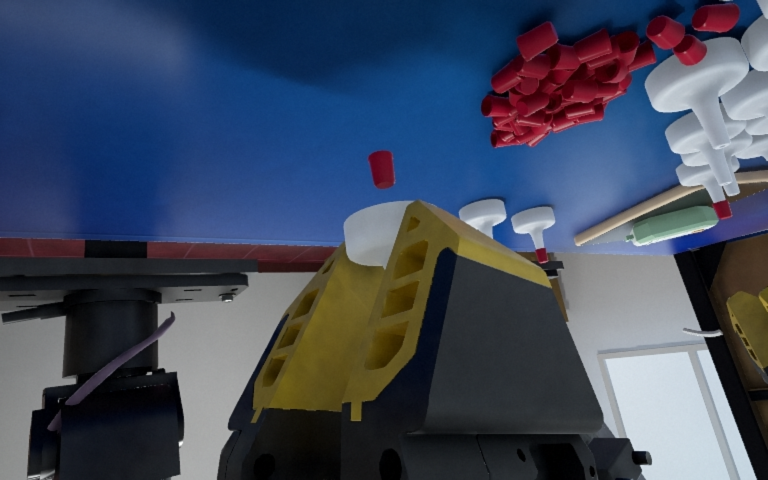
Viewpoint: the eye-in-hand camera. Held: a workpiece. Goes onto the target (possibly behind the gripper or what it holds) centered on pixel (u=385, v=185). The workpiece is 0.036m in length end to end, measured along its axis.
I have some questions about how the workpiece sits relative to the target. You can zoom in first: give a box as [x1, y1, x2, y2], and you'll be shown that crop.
[340, 140, 470, 270]
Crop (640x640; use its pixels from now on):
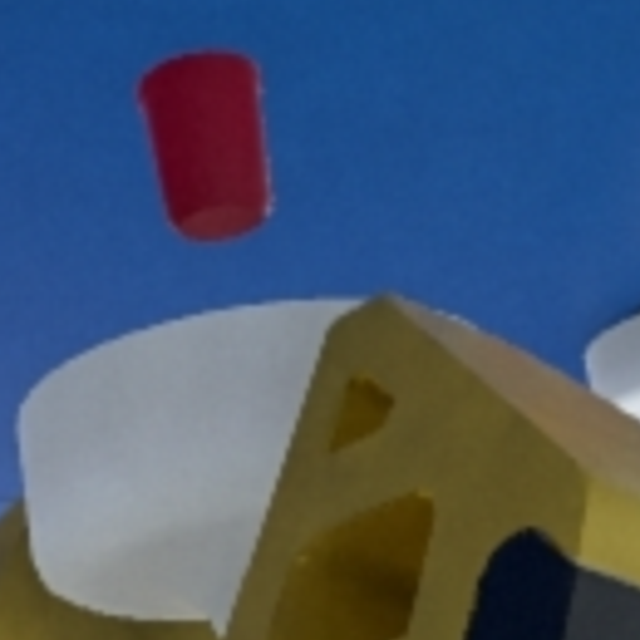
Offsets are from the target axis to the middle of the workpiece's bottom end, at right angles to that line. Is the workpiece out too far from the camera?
Yes
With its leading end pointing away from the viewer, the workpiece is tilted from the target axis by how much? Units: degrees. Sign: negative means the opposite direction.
2
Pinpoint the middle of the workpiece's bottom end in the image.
x=256, y=395
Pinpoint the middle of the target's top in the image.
x=222, y=223
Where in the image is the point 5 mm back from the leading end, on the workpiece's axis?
x=267, y=466
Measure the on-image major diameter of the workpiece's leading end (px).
482 px
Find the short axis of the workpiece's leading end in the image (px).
165 px
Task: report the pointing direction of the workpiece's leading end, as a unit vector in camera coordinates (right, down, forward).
[-0.13, -0.95, 0.30]
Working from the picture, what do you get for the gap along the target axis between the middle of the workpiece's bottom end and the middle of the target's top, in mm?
10.7 mm
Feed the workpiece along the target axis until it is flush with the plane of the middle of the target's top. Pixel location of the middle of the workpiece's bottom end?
x=232, y=248
